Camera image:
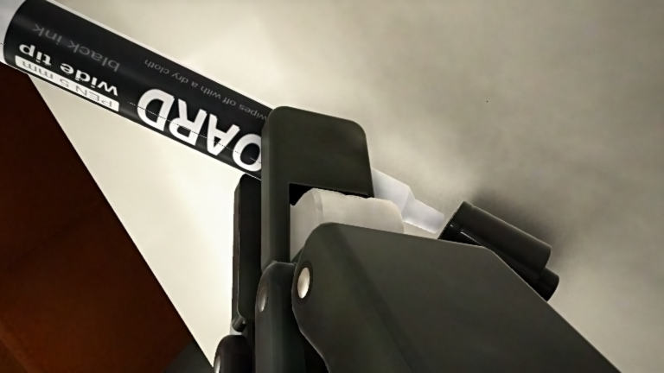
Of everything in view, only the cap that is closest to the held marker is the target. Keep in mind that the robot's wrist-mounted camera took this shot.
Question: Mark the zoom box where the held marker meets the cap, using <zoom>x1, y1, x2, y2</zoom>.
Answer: <zoom>400, 190, 500, 290</zoom>
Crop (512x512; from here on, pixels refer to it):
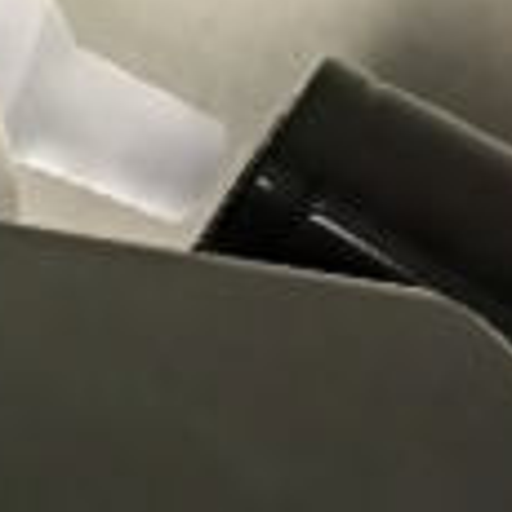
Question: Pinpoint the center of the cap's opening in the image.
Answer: [236, 186]
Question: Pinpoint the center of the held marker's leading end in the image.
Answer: [215, 180]
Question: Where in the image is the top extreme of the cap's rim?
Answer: [300, 88]
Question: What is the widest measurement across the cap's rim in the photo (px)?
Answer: 230 px
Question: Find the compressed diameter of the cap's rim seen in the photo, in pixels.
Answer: 6 px
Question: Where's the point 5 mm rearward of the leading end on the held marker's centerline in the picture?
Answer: [122, 137]
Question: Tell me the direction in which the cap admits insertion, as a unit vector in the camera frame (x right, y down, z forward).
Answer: [0.82, 0.53, -0.18]
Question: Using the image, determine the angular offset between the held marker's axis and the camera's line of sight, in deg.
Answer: 70°
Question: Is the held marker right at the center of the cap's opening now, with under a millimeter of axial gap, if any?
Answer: yes
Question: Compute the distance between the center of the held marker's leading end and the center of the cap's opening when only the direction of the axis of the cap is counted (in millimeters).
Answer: 1.0 mm
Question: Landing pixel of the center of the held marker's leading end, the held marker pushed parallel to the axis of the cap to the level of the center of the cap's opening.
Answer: [232, 191]
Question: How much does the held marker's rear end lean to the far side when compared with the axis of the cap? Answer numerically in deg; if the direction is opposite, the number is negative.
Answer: -20
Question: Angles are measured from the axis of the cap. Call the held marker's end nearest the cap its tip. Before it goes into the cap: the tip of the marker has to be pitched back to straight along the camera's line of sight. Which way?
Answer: Toward the lens
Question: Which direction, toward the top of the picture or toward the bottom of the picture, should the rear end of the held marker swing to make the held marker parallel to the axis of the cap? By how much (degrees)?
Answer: up, 7°
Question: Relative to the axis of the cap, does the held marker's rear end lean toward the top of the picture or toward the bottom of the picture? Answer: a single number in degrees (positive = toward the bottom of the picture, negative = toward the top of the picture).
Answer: +7
